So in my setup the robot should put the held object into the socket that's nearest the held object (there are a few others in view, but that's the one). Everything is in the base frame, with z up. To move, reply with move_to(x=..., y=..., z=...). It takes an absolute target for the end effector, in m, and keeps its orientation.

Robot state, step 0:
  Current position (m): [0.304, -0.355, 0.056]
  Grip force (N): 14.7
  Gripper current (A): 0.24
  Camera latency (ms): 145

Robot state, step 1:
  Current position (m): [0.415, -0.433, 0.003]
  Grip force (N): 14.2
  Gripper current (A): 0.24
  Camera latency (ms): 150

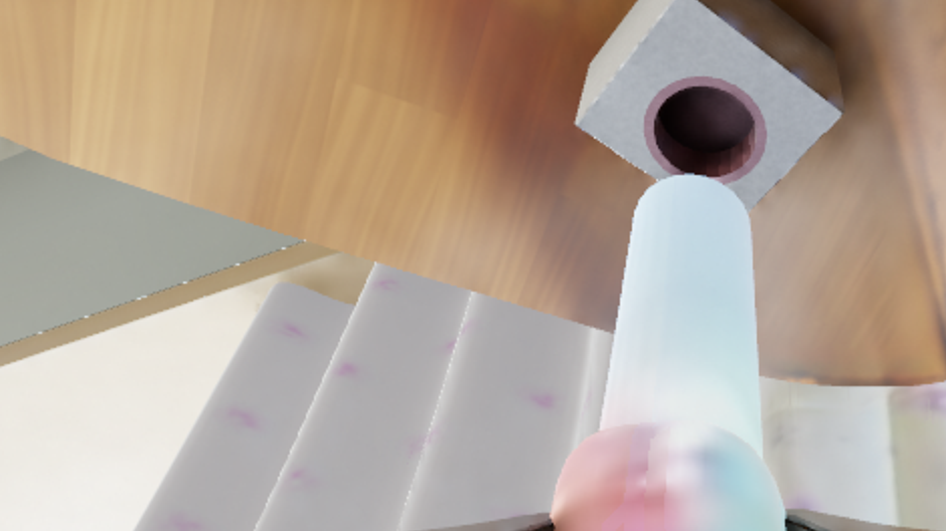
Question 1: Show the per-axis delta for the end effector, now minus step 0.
[0.111, -0.078, -0.053]
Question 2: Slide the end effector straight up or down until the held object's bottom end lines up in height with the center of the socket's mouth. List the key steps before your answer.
Now at [0.415, -0.433, 0.003]
Move by [0.000, 0.000, -0.051]
x: 0.415 + 0.000 = 0.415
y: -0.433 + 0.000 = -0.433
z: 0.003 - 0.051 = -0.048
=> move_to(x=0.415, y=-0.433, z=-0.048)
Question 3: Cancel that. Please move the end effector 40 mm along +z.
move_to(x=0.415, y=-0.433, z=0.043)
